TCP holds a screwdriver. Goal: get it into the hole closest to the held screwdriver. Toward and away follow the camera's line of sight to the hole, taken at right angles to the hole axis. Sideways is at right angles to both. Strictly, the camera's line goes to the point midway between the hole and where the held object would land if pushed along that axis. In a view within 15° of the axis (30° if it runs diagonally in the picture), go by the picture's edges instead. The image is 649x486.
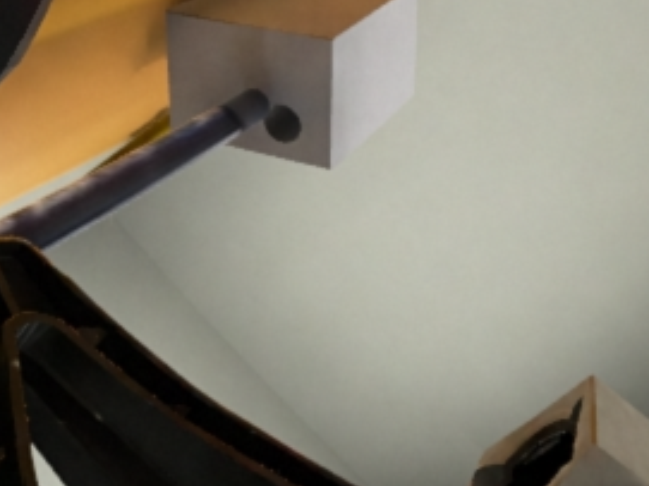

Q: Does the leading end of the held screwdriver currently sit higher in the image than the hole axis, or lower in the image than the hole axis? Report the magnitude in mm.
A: 6.4 mm higher
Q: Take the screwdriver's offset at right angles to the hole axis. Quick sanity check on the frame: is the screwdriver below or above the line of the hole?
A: Above
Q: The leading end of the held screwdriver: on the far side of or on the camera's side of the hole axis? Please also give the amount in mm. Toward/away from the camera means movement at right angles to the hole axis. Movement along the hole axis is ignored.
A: 1.4 mm to the far side
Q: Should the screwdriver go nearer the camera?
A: Yes
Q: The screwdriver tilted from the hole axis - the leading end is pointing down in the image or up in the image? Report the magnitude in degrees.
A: 1° down
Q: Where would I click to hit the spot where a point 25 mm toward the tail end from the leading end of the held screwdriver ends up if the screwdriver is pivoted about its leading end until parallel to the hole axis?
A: (181, 151)
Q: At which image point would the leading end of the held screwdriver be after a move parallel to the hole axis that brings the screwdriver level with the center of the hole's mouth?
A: (259, 101)
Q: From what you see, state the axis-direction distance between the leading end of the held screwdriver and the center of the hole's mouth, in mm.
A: 2.3
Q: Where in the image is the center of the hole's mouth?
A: (282, 123)
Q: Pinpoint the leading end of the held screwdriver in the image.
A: (253, 105)
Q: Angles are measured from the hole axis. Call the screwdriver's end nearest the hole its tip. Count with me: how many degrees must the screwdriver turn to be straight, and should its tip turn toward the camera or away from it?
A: 7 degrees, toward the camera.
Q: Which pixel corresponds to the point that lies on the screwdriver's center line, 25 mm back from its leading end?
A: (190, 142)
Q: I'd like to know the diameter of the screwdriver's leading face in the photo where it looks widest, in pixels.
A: 35
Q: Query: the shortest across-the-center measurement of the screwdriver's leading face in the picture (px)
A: 30
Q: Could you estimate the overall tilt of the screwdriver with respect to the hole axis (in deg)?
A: 7
